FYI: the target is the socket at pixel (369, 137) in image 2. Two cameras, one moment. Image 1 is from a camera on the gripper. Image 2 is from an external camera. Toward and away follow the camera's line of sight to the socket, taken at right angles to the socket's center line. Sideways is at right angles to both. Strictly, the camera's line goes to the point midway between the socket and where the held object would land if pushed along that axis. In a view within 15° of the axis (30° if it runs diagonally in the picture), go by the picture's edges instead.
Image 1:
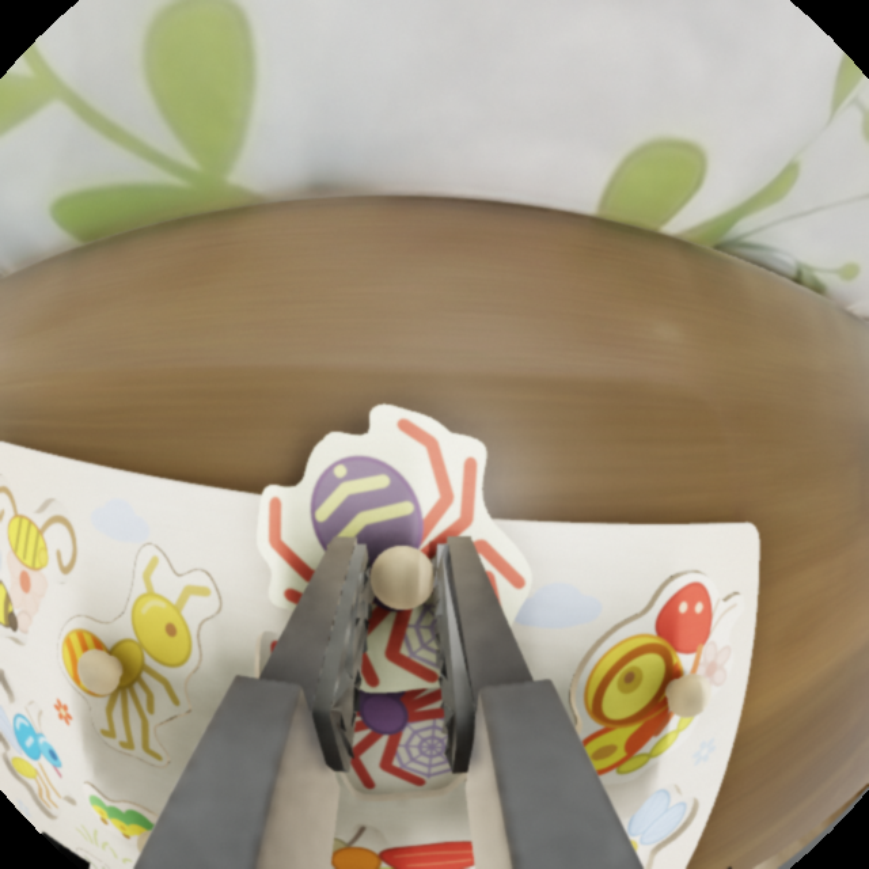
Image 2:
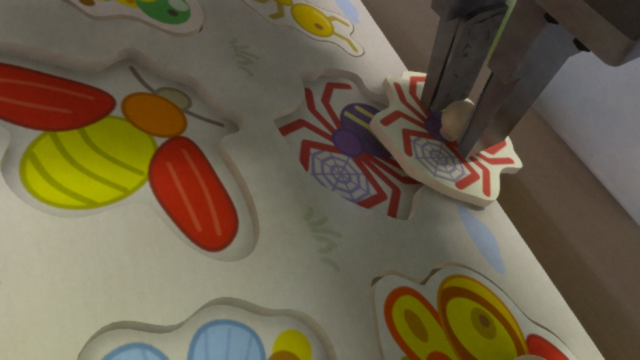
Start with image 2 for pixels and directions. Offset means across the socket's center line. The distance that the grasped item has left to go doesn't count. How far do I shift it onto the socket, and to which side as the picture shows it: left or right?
19 mm to the left

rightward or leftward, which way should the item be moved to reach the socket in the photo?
leftward

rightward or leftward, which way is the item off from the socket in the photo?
rightward

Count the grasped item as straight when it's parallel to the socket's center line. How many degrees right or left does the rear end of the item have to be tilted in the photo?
2.8° right.

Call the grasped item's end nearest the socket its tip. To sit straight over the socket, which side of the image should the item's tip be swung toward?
Left

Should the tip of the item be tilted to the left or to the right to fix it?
The tip should be tilted to the left.

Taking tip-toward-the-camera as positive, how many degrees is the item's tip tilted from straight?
-2.4 degrees

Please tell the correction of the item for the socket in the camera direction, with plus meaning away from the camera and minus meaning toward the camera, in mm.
-30 mm

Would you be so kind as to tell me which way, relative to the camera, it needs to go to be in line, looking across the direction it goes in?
Toward the camera

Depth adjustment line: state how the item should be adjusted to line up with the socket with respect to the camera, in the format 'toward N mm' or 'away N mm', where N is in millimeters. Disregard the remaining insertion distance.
toward 30 mm
